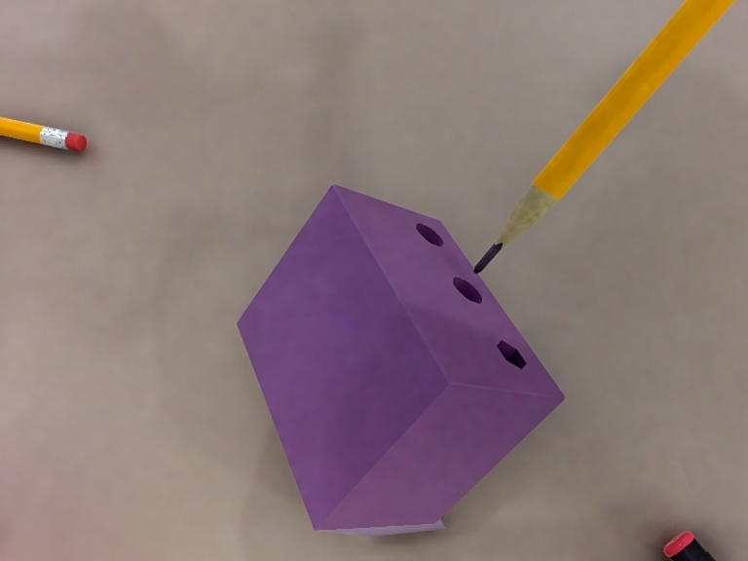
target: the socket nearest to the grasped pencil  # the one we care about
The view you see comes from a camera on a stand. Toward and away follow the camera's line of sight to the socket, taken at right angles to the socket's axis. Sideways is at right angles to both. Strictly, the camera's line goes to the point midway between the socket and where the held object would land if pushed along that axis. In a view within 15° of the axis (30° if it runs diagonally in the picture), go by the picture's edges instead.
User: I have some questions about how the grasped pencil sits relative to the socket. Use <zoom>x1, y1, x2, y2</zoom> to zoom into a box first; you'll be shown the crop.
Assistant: <zoom>420, 190, 580, 350</zoom>
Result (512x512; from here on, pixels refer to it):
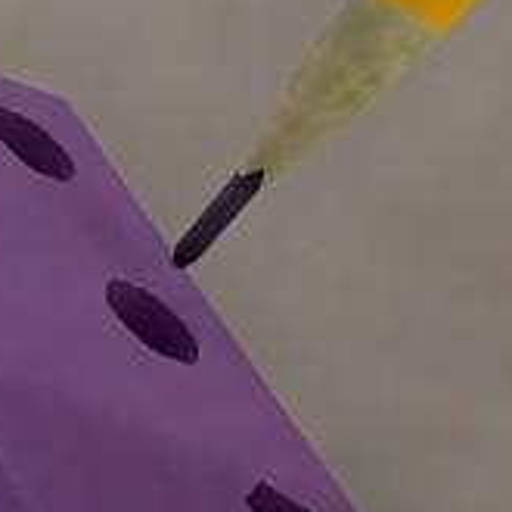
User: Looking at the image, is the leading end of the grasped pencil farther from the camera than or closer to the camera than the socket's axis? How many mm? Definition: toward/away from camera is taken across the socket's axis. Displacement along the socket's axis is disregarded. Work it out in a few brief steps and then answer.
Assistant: Leading end at (175, 265), socket at (152, 321)
Gap along the axis ≈ 2.7 mm
Pushed straight in, it lands at (154, 291)
Its miss has a component of 24.1 px farther from the camera
Scale that way ≈ 4.78 px/mm
Offset = 24.1 / 4.78 = 5.0 mm
So: 5.0 mm farther
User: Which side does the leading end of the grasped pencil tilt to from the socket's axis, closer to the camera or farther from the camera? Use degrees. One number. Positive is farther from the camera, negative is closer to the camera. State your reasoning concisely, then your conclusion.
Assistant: Leading end at (175, 265)
20 mm back along its center line: (346, 66)
If it were straight, that would be at (346, 66)
The difference has a component of 0.3 px closer to the camera
At about 3.33 px/mm, that's 0.3 / 3.33 = 0.1 mm
Its back end leans asin(0.1 / 20) = 0° that way
So: 0
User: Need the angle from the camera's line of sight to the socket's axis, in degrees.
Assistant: 69
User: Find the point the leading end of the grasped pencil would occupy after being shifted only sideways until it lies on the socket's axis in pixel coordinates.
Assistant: (174, 295)
